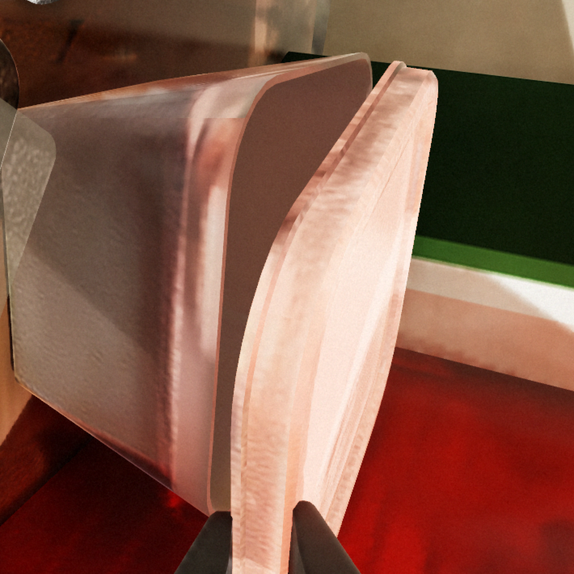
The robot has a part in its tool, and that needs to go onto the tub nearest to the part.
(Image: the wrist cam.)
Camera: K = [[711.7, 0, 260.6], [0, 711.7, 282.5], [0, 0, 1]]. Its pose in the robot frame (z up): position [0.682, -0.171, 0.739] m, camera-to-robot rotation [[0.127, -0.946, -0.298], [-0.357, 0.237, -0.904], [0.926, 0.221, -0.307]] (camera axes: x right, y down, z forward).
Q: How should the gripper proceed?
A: Swing the part's rear end 2° towards the camera, pivoting on its leading end. Roll it 12° clockwise, as seen from its rear end. Shift the part 17 mm up in the image and 16 mm away from the camera. Then guide it straight on.
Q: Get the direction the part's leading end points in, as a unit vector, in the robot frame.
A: [0.01, 0.03, -1.00]
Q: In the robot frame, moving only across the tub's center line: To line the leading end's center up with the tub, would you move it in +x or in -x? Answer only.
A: +x
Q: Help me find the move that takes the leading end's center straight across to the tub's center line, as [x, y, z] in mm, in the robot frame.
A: [10.9, -20.8, 0.0]
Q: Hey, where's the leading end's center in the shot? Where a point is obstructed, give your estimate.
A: (327, 350)
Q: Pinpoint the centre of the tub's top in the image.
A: (303, 268)
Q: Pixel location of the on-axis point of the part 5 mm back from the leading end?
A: (349, 356)
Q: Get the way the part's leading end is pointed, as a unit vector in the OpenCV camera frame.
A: [-0.94, -0.22, 0.27]
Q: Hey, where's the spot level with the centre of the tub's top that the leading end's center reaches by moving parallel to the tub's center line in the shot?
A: (267, 334)
